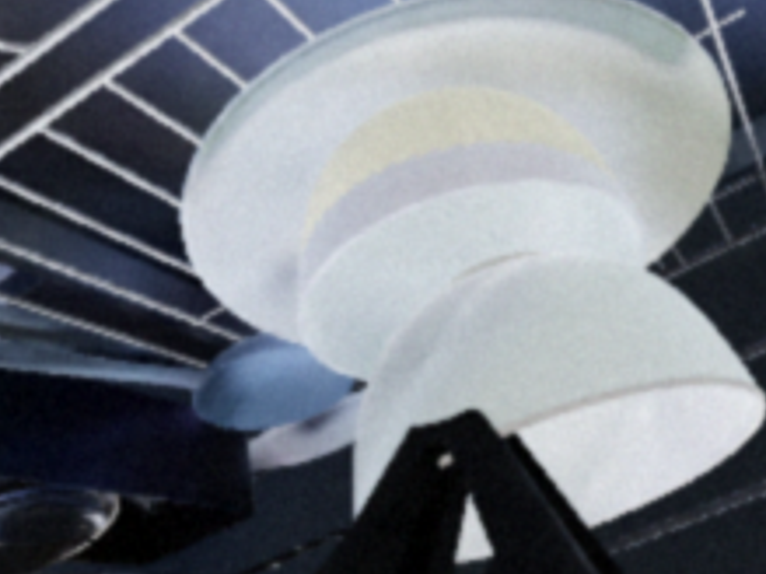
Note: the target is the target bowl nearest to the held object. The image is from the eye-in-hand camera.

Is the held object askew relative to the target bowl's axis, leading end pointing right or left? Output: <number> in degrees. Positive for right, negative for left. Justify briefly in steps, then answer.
Leading end at (505, 297)
50 mm back along its center line: (555, 444)
If it were straight, that would be at (549, 446)
The difference has a component of 5.8 px right
At about 3.55 px/mm, that's 5.8 / 3.55 = 1.6 mm
Its tail end leans asin(1.6 / 50) = 2° that way, so its leading end points left
So: -2

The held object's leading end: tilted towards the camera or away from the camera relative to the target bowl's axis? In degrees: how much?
0°
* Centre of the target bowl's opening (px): (481, 297)
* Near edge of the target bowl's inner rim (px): (449, 195)
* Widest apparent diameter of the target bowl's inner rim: 342 px
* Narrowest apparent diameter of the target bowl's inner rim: 175 px
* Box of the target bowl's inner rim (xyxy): [306, 184, 640, 377]
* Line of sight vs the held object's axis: 60°
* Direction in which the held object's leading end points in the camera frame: [-0.29, -0.77, 0.57]
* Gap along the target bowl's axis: 2.2 mm
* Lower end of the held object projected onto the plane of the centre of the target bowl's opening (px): (503, 292)
